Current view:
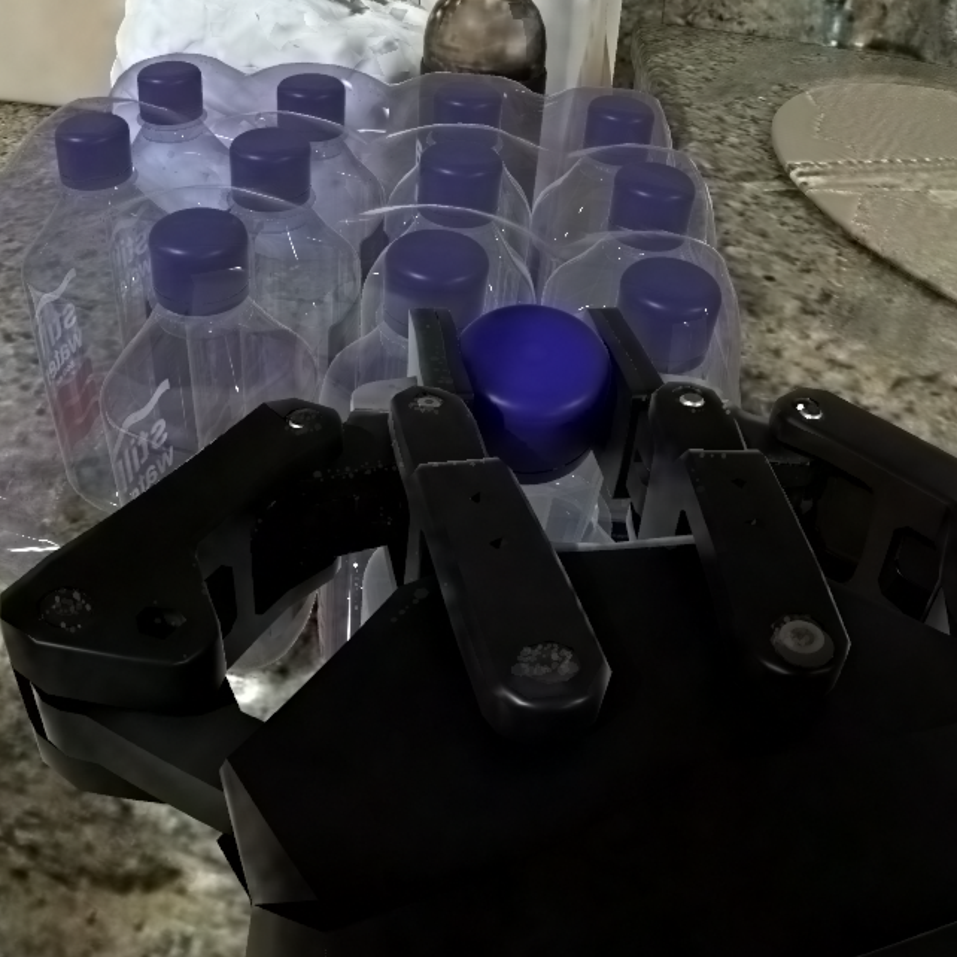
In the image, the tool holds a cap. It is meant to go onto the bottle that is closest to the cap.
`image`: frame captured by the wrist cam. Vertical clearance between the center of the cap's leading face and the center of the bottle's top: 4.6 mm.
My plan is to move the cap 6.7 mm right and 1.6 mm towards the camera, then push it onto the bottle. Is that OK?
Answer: Not yet. Tilt the cap's upper end 9° away from the camera, pivoting on its bottom. Then make that move, and guide it straight on.
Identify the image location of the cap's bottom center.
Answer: (521, 424)
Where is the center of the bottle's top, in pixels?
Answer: (550, 453)
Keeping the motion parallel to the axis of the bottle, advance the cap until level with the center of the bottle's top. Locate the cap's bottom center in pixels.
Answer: (517, 441)
